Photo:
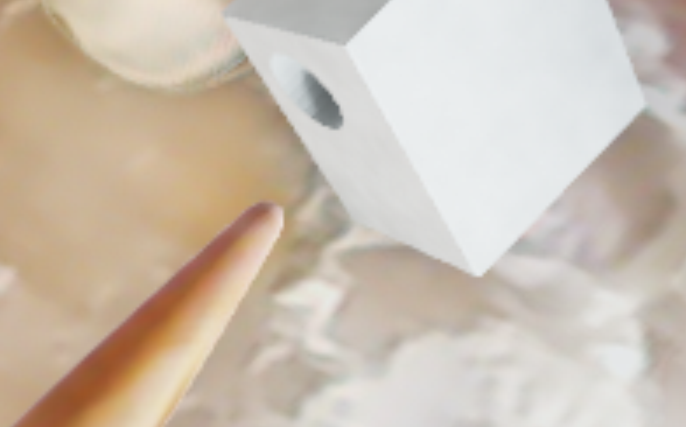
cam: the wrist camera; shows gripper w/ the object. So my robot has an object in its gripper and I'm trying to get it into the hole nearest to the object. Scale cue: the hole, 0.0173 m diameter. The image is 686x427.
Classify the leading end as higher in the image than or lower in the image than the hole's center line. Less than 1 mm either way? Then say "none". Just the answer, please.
Lower
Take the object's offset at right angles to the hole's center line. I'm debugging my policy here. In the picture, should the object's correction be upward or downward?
Upward
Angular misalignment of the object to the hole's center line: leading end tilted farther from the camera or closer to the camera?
Farther
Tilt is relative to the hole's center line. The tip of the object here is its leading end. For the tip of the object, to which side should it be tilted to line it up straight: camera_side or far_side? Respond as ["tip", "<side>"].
["tip", "camera_side"]
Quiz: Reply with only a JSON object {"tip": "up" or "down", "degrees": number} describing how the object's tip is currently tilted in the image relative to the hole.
{"tip": "up", "degrees": 5}
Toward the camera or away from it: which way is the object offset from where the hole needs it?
Toward
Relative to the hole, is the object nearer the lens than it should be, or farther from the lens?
Nearer
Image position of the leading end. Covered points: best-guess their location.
(274, 207)
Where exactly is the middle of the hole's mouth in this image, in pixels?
(306, 92)
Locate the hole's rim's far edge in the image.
(296, 104)
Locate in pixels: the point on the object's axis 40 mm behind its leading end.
(129, 383)
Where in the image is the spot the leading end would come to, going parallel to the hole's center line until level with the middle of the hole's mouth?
(353, 128)
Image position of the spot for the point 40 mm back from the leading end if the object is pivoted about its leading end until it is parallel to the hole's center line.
(109, 372)
